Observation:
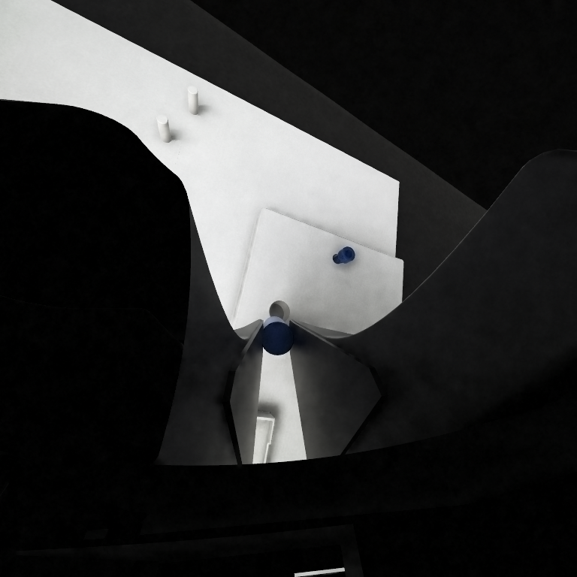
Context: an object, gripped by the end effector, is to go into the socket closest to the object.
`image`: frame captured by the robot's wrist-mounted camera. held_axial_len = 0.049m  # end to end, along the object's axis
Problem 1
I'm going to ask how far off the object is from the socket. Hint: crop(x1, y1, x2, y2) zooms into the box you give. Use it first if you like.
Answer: crop(250, 280, 360, 390)
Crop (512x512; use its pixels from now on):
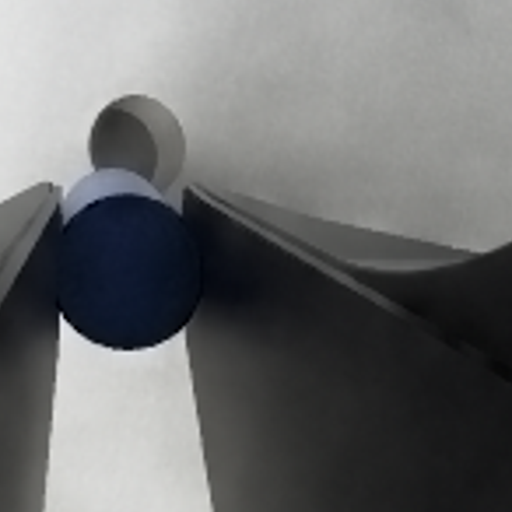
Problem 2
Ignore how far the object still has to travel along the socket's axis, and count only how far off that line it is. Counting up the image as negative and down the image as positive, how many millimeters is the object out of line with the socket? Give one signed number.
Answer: +10.4 mm
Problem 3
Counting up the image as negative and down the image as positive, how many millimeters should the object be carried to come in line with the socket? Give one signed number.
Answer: -10.4 mm
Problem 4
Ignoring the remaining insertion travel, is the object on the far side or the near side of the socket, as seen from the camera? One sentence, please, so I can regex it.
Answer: It is on the near side.
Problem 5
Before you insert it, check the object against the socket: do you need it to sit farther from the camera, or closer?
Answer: Farther
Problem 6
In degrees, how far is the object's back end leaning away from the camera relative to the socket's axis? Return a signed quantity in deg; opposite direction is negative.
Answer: -16.6
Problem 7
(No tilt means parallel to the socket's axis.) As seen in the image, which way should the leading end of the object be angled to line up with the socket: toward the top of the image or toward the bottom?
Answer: bottom
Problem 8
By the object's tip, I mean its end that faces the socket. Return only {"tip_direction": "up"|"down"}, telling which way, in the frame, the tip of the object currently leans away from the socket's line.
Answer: {"tip_direction": "up"}
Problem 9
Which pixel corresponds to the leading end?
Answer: (113, 221)
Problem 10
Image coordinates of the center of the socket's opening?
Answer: (138, 146)
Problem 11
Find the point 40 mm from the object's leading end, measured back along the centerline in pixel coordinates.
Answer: (125, 259)
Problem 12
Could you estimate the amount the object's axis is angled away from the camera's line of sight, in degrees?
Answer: 6.1 degrees
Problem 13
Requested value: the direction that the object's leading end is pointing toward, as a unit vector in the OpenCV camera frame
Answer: [-0.09, 0.07, 0.99]
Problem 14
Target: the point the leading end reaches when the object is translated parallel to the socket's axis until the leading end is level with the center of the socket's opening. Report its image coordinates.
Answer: (90, 225)
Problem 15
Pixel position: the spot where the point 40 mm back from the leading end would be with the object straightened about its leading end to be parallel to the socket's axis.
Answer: (218, 207)
